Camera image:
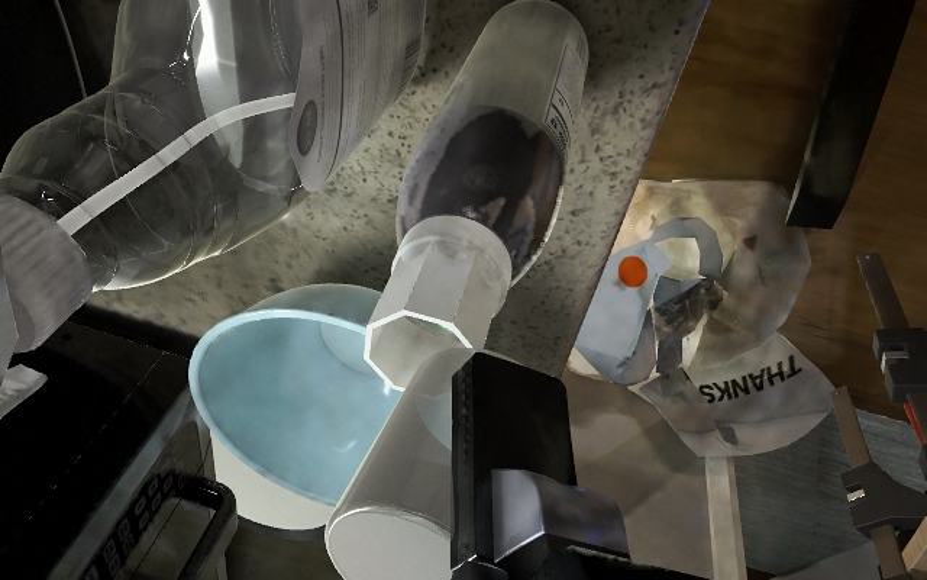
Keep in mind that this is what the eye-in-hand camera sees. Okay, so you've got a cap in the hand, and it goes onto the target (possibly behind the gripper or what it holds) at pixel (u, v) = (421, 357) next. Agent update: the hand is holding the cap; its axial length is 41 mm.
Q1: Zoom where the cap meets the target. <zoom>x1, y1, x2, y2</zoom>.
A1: <zoom>330, 150, 760, 580</zoom>
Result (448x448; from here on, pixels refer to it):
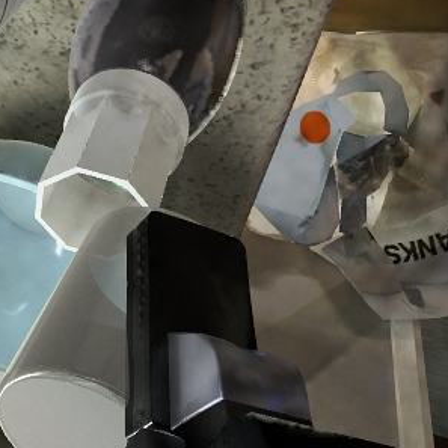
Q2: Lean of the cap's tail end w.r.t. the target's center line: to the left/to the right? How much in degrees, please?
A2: Left, 9°
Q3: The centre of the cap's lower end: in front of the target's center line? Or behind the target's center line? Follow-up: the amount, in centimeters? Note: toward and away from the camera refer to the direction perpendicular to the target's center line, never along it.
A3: In front, 0.6 cm
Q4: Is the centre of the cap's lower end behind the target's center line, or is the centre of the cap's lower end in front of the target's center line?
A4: In front
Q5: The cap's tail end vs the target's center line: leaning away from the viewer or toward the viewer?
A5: Toward
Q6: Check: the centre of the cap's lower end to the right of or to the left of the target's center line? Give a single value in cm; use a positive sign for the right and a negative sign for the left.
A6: 1.8
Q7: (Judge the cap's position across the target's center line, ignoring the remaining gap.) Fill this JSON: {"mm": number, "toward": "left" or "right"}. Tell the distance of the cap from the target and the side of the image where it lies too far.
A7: {"mm": 18, "toward": "right"}
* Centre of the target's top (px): (94, 216)
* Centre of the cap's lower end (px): (161, 275)
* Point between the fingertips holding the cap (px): (130, 280)
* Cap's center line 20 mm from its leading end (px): (127, 347)
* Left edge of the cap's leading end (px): (84, 240)
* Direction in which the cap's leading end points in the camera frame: [0.34, -0.53, 0.78]
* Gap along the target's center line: 1.5 cm
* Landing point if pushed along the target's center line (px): (174, 224)
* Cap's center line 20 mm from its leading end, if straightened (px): (142, 356)
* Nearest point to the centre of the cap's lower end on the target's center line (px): (76, 265)
